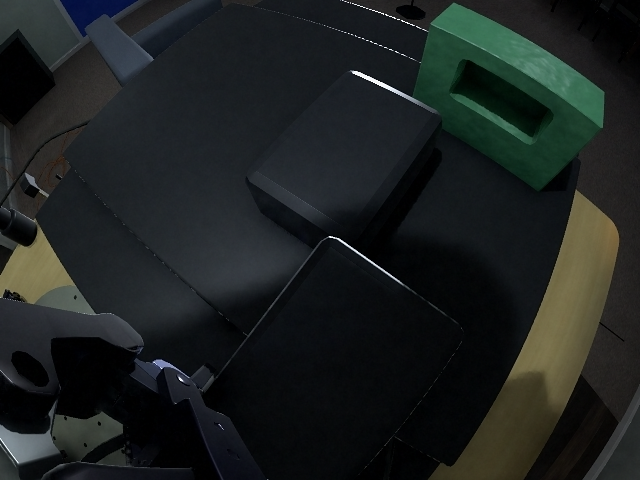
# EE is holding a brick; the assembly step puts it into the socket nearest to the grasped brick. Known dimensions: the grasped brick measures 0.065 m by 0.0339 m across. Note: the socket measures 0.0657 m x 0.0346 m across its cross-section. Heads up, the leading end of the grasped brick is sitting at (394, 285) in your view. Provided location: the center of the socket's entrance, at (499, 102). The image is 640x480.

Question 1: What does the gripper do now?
Tilt the brick's tail end 5° nearer to the camera, pivoting on its leading end. Shift the brick 4.1 mm further from the camera. Then slide it straight in.
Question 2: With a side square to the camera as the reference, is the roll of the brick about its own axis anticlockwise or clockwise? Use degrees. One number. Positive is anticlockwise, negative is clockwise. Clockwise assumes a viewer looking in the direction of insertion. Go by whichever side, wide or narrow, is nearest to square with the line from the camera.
-3
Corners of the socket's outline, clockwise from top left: (461, 56), (557, 114), (531, 147), (447, 95)
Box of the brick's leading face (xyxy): [330, 230, 469, 328]
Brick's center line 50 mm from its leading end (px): (319, 386)
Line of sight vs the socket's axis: 37°
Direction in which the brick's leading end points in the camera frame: [0.60, -0.78, 0.16]
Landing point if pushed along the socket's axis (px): (502, 98)
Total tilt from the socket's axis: 5°
